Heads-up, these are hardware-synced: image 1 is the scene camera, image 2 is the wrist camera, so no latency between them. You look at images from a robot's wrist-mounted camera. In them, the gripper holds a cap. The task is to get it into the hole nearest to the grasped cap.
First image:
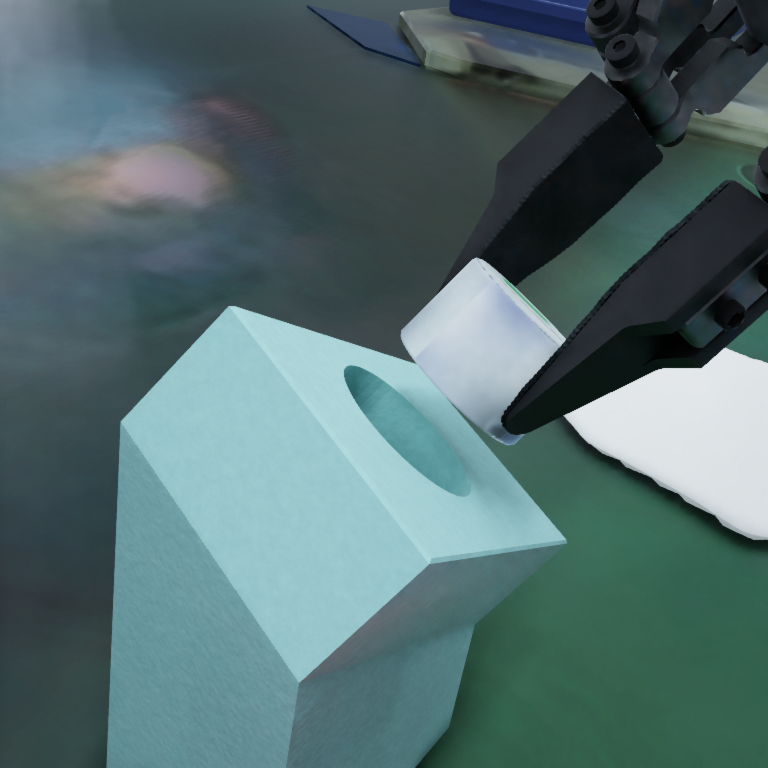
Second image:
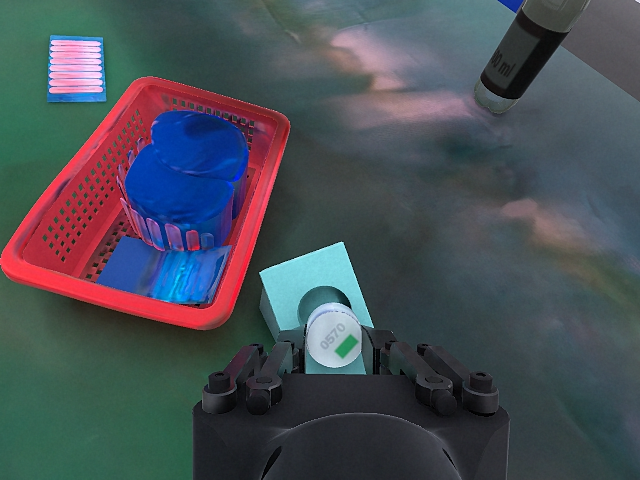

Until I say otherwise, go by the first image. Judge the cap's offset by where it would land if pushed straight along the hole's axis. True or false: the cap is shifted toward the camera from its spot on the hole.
False
